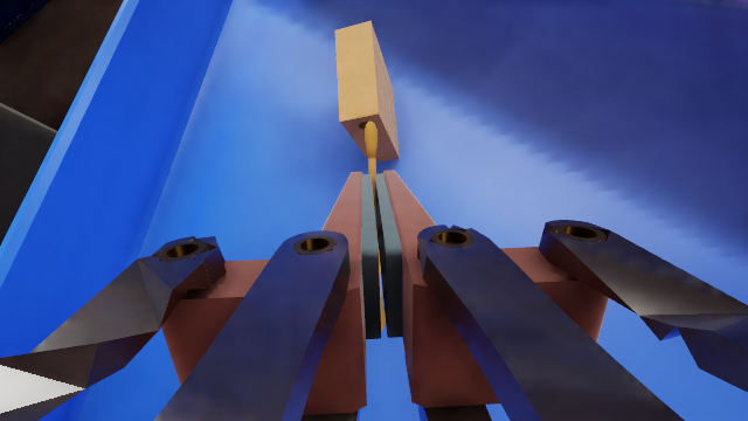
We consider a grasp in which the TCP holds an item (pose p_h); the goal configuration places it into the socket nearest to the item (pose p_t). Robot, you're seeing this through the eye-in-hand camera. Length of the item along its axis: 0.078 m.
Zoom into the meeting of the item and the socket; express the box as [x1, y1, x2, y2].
[300, 80, 430, 210]
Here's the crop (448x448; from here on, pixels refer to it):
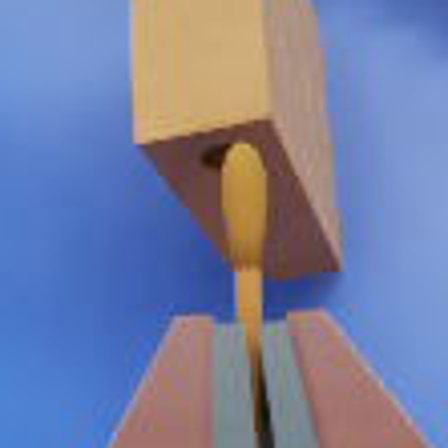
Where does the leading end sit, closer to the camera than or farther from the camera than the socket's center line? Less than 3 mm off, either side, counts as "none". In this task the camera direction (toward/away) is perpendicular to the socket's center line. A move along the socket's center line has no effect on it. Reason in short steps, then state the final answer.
Leading end at [241, 143], socket at [227, 157]
Gap along the axis ≈ 3.2 mm
Pushed straight in, it lands at [239, 116]
Its miss has a component of 39.8 px closer to the camera
Scale that way ≈ 4.64 px/mm
Offset = 39.8 / 4.64 = 8.6 mm
Answer: closer
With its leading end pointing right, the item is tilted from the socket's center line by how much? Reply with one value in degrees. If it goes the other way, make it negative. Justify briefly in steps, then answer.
Leading end at [241, 143]
20 mm back along its center line: [250, 332]
If it were straight, that would be at [255, 321]
The difference has a component of 6.0 px left
At about 9.63 px/mm, that's 6.0 / 9.63 = 0.6 mm
Its rear end leans asin(0.6 / 20) = 2° that way, so its leading end points right
Answer: 2
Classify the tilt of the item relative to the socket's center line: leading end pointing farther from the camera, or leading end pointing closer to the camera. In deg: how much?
closer, 15 degrees
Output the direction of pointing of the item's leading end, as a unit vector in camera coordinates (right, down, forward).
[-0.04, -1.00, -0.04]
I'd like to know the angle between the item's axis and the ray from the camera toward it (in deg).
76 degrees
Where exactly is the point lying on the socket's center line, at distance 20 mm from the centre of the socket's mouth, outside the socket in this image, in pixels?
[239, 321]
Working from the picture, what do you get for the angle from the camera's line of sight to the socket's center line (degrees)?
61 degrees
